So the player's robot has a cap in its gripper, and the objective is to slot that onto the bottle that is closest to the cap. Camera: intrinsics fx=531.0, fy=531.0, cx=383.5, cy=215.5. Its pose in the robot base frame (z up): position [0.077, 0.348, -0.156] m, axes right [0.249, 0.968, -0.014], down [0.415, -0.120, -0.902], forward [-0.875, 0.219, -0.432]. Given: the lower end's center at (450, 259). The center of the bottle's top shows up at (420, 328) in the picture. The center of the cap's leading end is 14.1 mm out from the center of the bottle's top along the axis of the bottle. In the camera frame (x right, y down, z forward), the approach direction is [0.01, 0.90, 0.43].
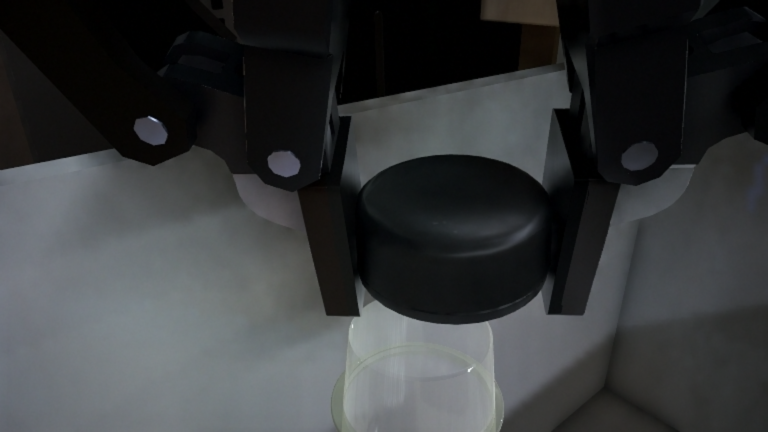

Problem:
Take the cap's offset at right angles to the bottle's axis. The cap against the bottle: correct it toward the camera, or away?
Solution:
toward the camera

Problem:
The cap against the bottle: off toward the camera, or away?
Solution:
away

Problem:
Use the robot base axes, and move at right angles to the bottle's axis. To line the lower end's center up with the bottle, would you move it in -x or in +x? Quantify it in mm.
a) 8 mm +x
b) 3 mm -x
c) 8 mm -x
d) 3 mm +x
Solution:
d

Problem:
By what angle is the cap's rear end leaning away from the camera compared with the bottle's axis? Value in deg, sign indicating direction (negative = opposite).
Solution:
-7

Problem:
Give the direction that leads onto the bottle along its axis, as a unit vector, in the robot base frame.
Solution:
[0.00, 0.00, -1.00]

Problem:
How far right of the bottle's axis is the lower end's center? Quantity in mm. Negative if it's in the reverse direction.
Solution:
6

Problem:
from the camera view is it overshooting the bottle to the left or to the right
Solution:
to the right

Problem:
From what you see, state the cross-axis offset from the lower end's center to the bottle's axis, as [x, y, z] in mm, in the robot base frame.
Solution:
[3.2, -7.5, 0.0]

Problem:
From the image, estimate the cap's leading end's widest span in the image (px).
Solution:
191

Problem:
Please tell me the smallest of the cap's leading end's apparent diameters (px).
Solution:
116

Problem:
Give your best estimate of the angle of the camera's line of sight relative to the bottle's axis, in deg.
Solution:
52

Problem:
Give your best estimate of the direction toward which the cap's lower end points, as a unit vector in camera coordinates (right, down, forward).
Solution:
[0.07, 0.84, 0.54]

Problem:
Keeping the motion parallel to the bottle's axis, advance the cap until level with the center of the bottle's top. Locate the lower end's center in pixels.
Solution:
(448, 314)

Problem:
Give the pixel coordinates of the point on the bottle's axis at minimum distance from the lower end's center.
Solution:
(421, 272)
